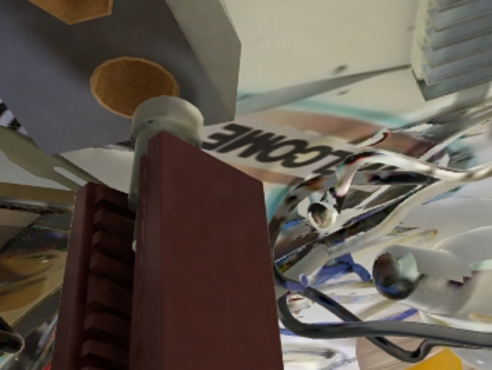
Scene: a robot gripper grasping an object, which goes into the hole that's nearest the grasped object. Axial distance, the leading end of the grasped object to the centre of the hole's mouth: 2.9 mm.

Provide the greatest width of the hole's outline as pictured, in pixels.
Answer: 82
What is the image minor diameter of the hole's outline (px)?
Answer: 55
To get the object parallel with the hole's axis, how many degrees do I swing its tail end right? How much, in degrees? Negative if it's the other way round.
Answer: -2
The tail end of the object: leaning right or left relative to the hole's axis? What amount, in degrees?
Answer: 2 deg right
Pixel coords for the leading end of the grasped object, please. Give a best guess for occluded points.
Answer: (168, 115)
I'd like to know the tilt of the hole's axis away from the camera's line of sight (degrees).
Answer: 48
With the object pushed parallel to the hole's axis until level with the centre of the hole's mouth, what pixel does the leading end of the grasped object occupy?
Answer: (170, 104)
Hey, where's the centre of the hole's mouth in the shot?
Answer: (134, 89)
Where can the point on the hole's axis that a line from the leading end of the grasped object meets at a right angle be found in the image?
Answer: (132, 101)
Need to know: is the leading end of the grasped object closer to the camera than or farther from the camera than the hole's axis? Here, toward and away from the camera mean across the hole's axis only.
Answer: farther
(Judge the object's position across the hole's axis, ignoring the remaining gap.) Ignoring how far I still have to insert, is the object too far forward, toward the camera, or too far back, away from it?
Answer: It's too far back.
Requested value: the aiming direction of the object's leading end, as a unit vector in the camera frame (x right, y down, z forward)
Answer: [0.10, -0.71, 0.70]
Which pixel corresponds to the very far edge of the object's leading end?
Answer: (164, 138)
